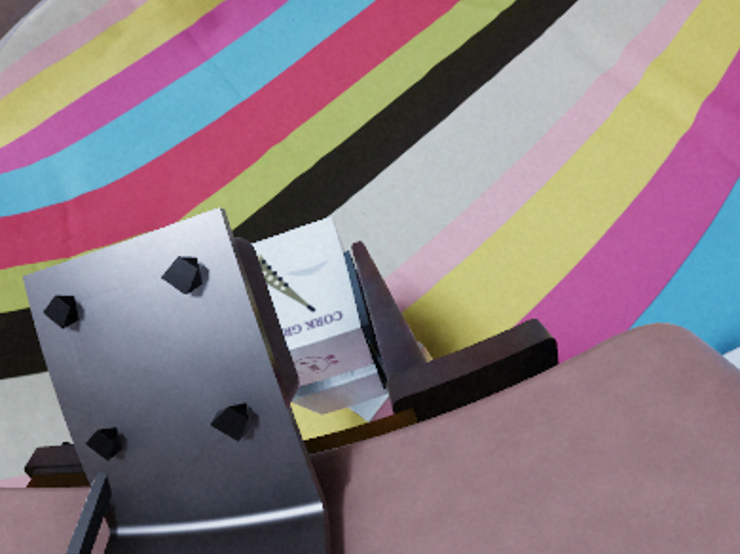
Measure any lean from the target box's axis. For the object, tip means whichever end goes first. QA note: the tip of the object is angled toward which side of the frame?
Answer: Left
